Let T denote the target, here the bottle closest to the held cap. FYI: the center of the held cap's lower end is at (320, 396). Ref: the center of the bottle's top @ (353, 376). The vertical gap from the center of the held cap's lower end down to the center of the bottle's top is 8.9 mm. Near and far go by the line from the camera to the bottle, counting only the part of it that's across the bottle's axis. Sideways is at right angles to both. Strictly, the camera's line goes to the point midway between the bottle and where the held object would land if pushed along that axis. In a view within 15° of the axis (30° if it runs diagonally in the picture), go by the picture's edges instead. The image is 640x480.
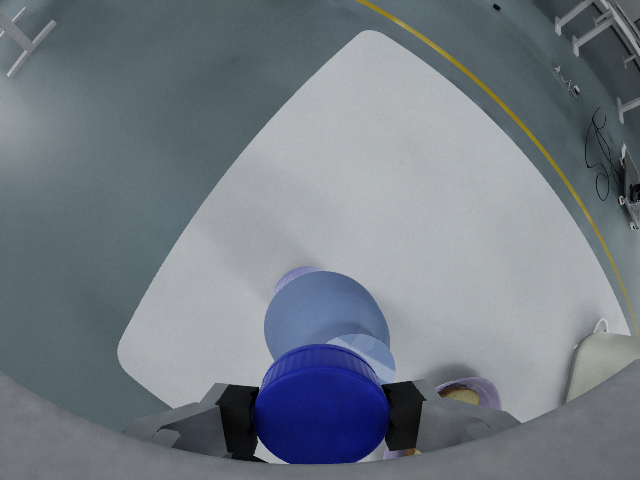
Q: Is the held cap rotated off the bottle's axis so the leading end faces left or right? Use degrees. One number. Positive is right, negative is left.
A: 8
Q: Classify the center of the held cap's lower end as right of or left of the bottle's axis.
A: left
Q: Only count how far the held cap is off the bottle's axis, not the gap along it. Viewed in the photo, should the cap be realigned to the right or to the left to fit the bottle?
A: Right
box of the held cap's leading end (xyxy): [261, 343, 379, 440]
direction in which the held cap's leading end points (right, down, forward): [-0.01, 0.04, 1.00]
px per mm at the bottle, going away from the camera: 2.3
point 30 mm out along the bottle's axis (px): (380, 416)
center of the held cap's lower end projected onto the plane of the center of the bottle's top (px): (317, 385)
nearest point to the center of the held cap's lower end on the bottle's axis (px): (359, 386)
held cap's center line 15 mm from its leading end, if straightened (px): (328, 419)
